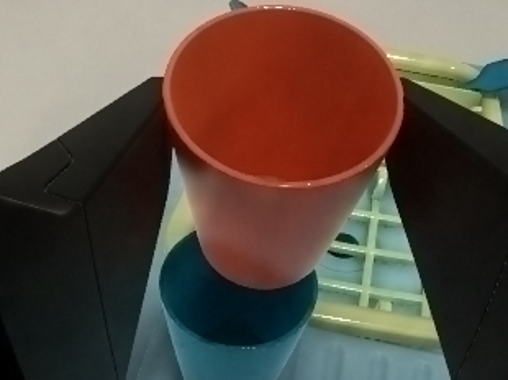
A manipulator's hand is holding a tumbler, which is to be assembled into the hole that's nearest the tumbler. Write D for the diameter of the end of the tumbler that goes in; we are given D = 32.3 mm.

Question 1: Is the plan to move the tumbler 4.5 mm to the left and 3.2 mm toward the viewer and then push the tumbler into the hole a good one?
No. Swing the tumbler's back end 11 degrees away from the viewer, pivoting on its bottom. Then make that move, and guide it straight in.
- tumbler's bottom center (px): [263, 231]
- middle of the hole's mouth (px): [239, 280]
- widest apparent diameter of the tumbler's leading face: 129 px
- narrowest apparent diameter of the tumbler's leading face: 112 px
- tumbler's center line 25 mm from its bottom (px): [272, 175]
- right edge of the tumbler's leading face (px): [327, 237]
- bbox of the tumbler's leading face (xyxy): [198, 177, 327, 290]
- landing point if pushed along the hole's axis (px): [257, 272]
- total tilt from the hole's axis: 11 degrees
